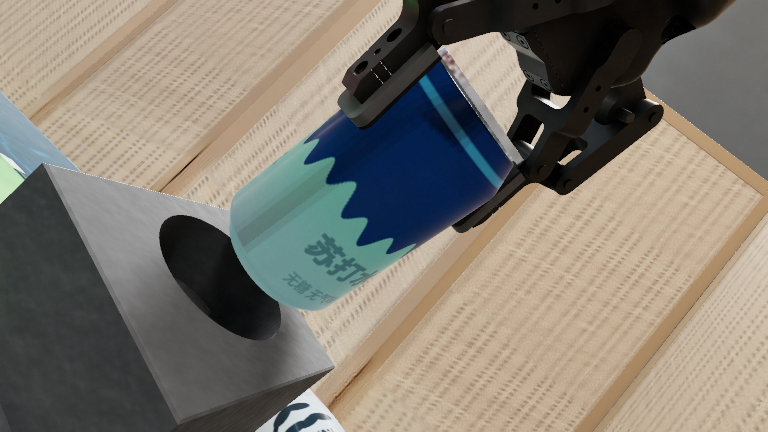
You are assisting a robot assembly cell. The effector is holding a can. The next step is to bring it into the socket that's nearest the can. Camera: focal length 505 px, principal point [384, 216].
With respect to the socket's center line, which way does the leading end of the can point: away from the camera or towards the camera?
Away
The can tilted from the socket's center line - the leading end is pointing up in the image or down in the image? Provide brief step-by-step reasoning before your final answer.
Leading end at [273, 256]
50 mm back along its center line: [357, 195]
If it were straight, that would be at [354, 186]
The difference has a component of 8.2 px down in the image
At about 2.29 px/mm, that's 8.2 / 2.29 = 3.6 mm
Its rear end leans asin(3.6 / 50) = 4° that way, so its leading end points up in the image
Answer: Up
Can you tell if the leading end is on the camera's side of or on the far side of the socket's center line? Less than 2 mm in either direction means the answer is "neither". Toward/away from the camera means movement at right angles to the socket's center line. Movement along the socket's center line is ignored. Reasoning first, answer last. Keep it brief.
Leading end at [273, 256], socket at [225, 275]
Gap along the axis ≈ 17.7 mm
Pushed straight in, it lands at [245, 280]
Its miss has a component of 11.5 px away from the camera
Scale that way ≈ 0.99 px/mm
Offset = 11.5 / 0.99 = 11.6 mm
Answer: Far side
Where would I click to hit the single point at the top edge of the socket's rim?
[171, 216]
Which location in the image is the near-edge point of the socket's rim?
[192, 301]
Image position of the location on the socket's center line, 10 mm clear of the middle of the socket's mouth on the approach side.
[241, 261]
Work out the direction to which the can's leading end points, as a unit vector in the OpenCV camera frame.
[-0.79, 0.55, 0.28]
